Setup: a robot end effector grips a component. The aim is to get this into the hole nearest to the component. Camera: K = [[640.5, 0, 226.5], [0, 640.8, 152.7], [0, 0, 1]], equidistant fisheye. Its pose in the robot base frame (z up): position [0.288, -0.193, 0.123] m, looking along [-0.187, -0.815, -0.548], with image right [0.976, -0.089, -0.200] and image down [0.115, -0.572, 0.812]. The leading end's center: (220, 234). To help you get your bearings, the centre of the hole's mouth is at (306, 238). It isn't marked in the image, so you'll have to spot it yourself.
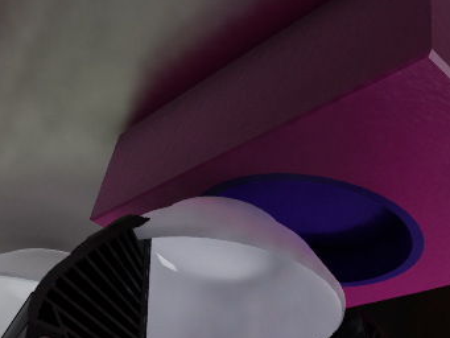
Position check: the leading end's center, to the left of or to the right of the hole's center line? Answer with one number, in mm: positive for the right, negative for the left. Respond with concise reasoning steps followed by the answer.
Leading end at (220, 234), hole at (306, 238)
Gap along the axis ≈ 7.2 mm
Pushed straight in, it lands at (225, 212)
Its miss has a component of 84.6 px to the left
Scale that way ≈ 3.42 px/mm
Offset = 84.6 / 3.42 = 24.7 mm
So: -24.7

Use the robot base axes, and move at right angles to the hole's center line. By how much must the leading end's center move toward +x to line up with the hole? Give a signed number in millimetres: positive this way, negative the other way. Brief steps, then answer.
Move to the right ≈ 24.8 mm, along [0.99, -0.13, 0.00]
Move away from the viewer ≈ 6.8 mm, along [-0.13, -0.99, 0.00]
x: 24.8 × 0.99 + 6.8 × -0.13 = 23.7 mm
So: +23.7

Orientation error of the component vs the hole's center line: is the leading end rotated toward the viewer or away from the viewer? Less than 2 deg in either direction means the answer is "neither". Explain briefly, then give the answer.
Leading end at (220, 234)
20 mm back along its center line: (211, 296)
If it were straight, that would be at (205, 298)
The difference has a component of 3.1 px toward the viewer
At about 1.31 px/mm, that's 3.1 / 1.31 = 2.4 mm
Its rear end leans asin(2.4 / 20) = 7° that way, so its leading end points away from the viewer
So: Away

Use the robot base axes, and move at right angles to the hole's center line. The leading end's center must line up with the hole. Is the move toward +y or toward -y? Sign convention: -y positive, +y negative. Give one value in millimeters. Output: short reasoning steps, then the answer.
Move to the right ≈ 24.8 mm, along [0.99, -0.13, 0.00]
Move away from the viewer ≈ 6.8 mm, along [-0.13, -0.99, 0.00]
y: 24.8 × -0.13 + 6.8 × -0.99 = -10.0 mm
So: +10.0

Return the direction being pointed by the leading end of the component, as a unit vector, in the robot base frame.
[-0.10, -0.11, -0.99]

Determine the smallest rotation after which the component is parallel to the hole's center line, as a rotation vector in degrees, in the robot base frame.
[6, -6, 0]

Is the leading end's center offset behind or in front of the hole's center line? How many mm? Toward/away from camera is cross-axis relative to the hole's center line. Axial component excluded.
6.8 mm in front

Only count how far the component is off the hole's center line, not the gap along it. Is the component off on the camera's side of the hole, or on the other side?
the camera's side

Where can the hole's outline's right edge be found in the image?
(408, 257)

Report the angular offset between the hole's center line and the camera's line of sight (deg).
63

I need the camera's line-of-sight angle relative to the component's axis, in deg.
57
